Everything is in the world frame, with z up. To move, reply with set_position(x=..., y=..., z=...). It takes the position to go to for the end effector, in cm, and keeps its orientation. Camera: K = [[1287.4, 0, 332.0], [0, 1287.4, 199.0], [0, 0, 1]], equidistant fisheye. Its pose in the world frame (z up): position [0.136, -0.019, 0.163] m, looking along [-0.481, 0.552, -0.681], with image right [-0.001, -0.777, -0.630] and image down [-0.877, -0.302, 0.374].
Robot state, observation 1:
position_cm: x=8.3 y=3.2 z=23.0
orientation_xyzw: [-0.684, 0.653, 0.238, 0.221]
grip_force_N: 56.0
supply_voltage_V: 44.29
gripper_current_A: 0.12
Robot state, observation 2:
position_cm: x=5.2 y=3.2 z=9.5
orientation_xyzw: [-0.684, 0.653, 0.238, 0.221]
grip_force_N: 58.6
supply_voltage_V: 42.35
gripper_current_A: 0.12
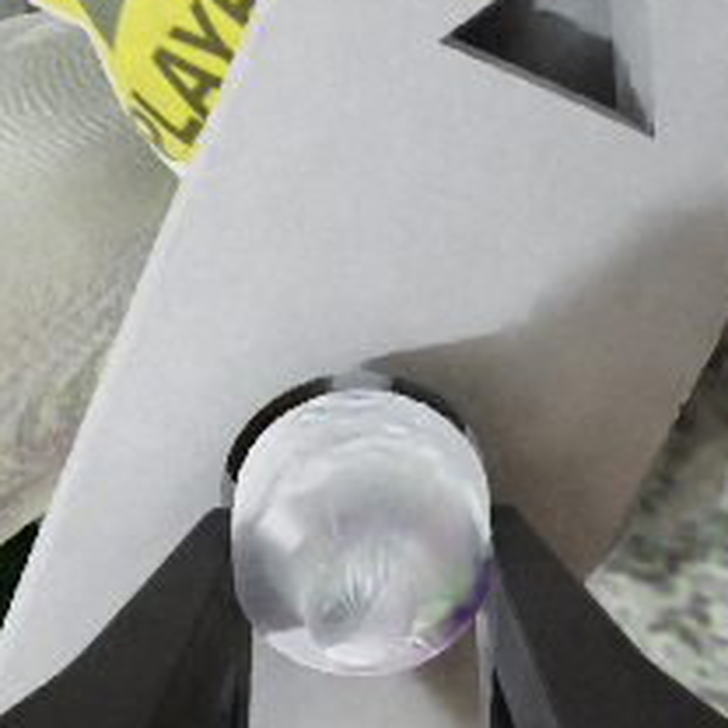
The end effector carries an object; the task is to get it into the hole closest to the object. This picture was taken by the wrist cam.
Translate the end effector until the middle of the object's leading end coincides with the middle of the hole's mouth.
set_position(x=4.8, y=3.6, z=9.1)
